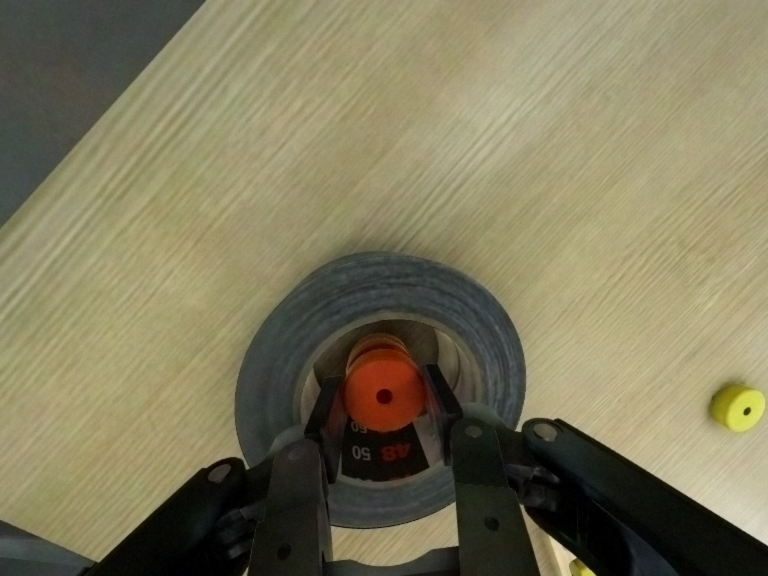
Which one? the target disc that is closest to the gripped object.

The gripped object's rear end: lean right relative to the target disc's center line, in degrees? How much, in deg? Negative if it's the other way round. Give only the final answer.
-8
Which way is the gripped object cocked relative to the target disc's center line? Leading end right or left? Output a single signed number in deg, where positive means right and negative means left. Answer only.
8
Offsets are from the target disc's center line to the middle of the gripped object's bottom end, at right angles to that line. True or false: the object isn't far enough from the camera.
True
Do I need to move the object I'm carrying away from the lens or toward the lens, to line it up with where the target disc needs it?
I need to move it away from the lens.
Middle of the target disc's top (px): x=381, y=377
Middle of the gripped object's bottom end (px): x=383, y=383
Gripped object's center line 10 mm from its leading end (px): x=384, y=396
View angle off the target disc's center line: 30°
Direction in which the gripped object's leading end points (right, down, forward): [-0.02, -0.19, 0.98]
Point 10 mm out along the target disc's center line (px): x=384, y=387
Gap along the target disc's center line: 11.9 mm
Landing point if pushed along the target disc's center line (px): x=380, y=371
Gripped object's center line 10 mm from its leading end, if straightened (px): x=387, y=395
